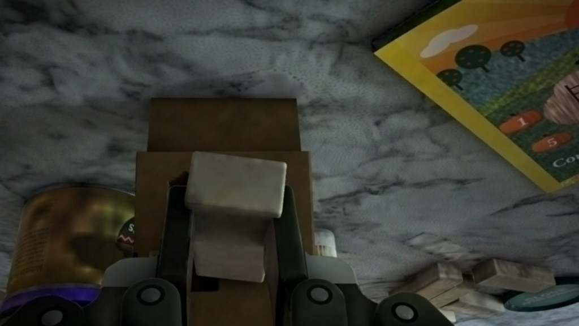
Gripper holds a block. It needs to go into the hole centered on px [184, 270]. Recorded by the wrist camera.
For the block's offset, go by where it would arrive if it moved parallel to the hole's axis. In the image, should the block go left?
Yes
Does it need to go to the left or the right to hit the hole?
left
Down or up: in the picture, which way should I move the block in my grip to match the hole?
down
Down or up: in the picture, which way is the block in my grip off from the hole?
up
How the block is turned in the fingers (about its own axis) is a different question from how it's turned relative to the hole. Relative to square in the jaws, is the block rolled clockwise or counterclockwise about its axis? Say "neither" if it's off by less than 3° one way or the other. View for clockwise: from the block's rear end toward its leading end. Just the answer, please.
Clockwise
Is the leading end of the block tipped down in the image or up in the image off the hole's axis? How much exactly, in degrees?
11° down
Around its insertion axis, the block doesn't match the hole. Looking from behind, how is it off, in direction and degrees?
Clockwise by 8°
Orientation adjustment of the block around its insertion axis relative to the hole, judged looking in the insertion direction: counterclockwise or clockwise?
counterclockwise
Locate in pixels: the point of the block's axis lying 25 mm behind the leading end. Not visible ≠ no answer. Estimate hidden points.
(233, 240)
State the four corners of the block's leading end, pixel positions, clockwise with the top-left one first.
(202, 238), (266, 245), (262, 283), (195, 275)
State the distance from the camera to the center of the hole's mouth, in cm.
22.0 cm
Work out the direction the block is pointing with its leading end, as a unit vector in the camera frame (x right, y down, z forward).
[-0.11, 0.43, 0.90]
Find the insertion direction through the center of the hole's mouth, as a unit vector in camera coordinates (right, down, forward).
[-0.11, 0.25, 0.96]
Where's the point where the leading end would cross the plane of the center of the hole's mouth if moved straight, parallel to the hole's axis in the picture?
(232, 261)
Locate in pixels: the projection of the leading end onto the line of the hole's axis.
(183, 270)
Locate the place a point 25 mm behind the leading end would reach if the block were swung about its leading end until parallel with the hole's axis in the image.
(232, 254)
